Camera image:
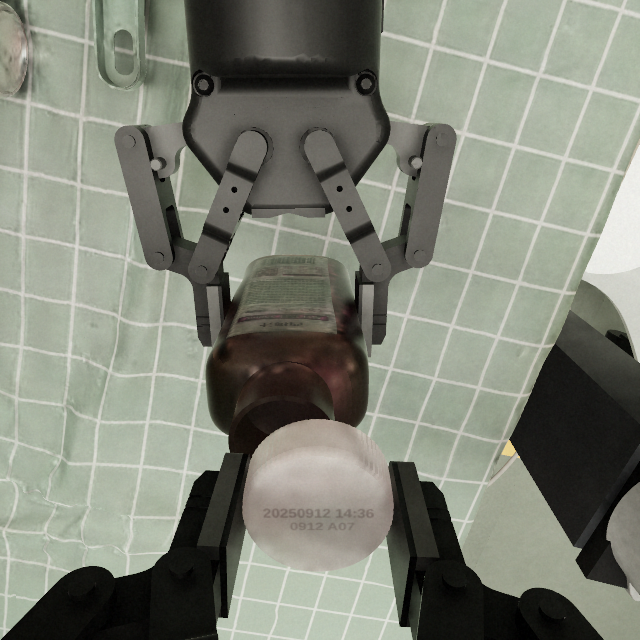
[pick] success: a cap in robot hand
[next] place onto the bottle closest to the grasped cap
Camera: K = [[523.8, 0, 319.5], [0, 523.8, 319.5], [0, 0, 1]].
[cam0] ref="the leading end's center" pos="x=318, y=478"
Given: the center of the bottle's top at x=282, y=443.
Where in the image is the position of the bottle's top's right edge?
x=337, y=444

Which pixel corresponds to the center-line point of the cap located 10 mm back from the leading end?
x=317, y=502

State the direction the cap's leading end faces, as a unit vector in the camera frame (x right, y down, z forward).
[0.01, -0.37, 0.93]

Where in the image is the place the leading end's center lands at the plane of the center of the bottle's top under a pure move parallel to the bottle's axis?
x=317, y=449

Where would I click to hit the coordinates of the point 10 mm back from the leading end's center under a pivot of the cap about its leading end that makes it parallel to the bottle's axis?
x=318, y=502

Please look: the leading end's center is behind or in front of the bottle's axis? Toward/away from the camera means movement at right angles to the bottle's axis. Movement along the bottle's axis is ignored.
Behind

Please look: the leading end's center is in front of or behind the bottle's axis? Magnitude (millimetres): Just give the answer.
2 mm behind

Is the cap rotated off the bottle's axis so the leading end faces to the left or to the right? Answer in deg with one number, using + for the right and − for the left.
1
